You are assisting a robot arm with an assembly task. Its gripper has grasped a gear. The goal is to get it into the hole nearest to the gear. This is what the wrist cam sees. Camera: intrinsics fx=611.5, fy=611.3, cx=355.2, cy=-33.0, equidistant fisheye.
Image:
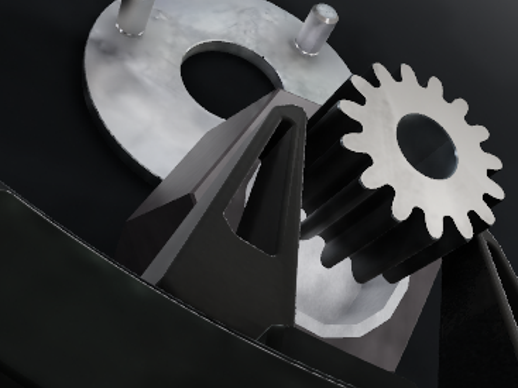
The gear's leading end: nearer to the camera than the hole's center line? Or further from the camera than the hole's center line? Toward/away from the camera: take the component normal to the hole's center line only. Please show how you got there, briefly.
Leading end at (359,199), hole at (336,233)
Gap along the axis ≈ 14.2 mm
Pushed straight in, it lands at (321,212)
Its miss has a component of 7.3 px nearer to the camera
Scale that way ≈ 3.12 px/mm
Offset = 7.3 / 3.12 = 2.3 mm
So: Nearer

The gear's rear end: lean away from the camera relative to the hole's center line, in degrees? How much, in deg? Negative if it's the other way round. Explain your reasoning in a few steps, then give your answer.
Leading end at (359,199)
20 mm back along its center line: (412,158)
If it were straight, that would be at (423,176)
The difference has a component of 3.1 px nearer to the camera
At about 3.14 px/mm, that's 3.1 / 3.14 = 1.0 mm
Its rear end leans asin(1.0 / 20) = 3° that way, so its leading end points further from the camera
So: -3

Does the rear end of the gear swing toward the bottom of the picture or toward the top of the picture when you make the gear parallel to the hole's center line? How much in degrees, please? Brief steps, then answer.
Leading end at (359,199)
20 mm back along its center line: (412,158)
If it were straight, that would be at (423,176)
The difference has a component of 20.2 px toward the top of the picture
At about 4.79 px/mm, that's 20.2 / 4.79 = 4.2 mm
Its rear end leans asin(4.2 / 20) = 12° that way, so its leading end points toward the bottom of the picture
So: Down, 12°
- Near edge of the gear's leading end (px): (286,222)
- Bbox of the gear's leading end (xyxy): [277, 122, 432, 284]
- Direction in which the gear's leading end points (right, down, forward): [-0.53, 0.66, 0.53]
